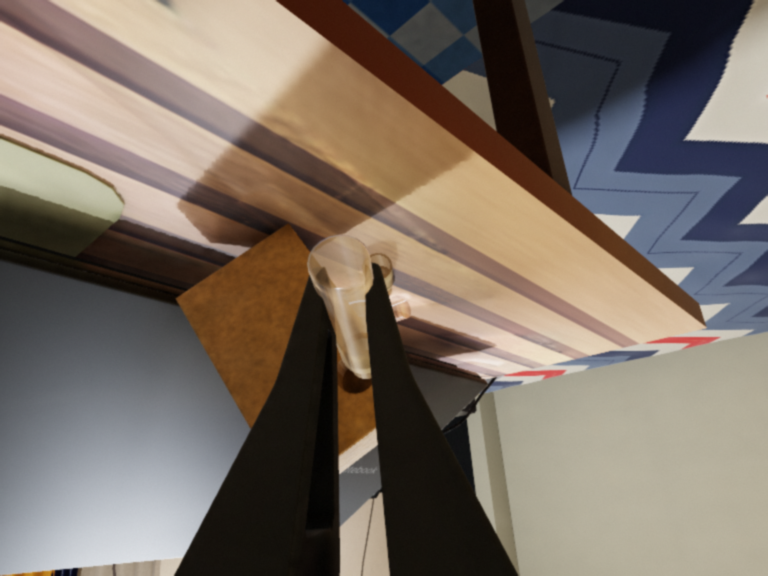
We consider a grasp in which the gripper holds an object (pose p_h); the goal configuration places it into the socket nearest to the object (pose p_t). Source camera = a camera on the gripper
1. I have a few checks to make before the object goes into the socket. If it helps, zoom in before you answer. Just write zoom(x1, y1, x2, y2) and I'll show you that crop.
zoom(320, 270, 440, 390)
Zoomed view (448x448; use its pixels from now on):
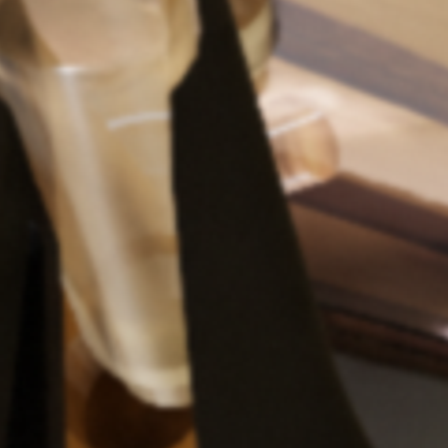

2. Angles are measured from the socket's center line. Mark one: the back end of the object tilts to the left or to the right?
right

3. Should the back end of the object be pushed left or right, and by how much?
Left, 4°

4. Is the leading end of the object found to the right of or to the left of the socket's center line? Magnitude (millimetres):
Right, 5.4 mm

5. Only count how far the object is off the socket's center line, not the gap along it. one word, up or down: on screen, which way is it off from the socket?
up

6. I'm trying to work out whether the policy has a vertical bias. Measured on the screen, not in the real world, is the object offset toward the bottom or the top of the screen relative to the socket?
Top

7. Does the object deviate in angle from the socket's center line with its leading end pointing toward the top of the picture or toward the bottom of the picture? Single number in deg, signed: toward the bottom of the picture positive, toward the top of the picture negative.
5

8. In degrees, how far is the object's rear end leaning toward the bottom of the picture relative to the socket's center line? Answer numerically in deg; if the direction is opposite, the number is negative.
-5

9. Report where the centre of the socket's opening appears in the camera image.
[131, 383]

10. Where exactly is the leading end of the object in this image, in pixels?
[173, 351]

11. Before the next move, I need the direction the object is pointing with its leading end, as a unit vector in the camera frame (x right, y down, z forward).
[0.05, 0.47, 0.88]

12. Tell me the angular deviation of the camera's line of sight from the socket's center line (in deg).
17 degrees

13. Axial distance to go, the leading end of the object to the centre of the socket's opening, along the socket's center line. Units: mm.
9.2 mm

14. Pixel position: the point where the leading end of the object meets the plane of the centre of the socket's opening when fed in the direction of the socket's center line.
[188, 375]

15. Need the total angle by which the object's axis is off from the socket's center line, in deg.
6 degrees
